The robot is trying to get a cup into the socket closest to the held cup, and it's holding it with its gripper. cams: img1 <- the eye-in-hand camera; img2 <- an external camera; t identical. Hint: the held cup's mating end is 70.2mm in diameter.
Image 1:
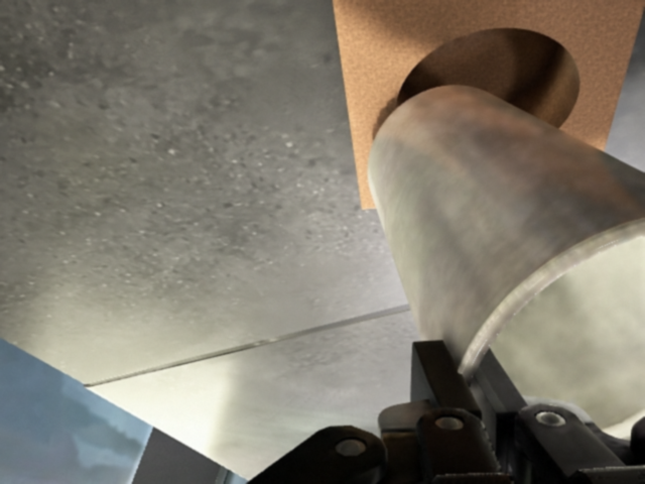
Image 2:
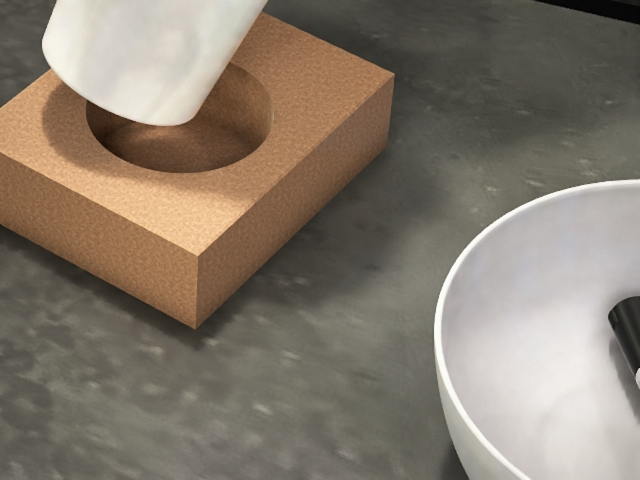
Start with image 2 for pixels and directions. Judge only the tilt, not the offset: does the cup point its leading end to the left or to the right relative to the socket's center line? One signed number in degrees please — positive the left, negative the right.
+24
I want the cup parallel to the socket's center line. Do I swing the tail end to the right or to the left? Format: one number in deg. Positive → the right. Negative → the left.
-24
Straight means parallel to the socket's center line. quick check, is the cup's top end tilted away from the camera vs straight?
yes
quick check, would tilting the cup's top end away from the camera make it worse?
yes
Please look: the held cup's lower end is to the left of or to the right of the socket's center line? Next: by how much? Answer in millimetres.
24.1 mm left
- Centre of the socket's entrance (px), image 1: (486, 103)
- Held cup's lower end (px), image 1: (443, 161)
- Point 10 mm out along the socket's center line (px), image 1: (490, 120)
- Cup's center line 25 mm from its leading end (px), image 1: (463, 185)
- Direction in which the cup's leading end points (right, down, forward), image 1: [-0.16, -0.46, 0.87]
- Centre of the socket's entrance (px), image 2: (180, 110)
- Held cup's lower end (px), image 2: (118, 79)
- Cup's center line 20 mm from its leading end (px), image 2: (139, 36)
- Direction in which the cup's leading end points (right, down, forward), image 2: [-0.45, 0.79, 0.43]
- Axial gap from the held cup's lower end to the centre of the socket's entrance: 15.8 mm
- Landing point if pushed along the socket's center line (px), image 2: (118, 110)
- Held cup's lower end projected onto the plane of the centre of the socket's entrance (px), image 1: (439, 134)
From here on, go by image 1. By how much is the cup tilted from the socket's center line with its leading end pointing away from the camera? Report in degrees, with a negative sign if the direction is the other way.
+23
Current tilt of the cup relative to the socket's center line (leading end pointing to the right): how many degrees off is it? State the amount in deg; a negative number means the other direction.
-15
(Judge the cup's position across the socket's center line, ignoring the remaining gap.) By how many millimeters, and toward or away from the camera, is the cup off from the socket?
11.5 mm away from the camera.
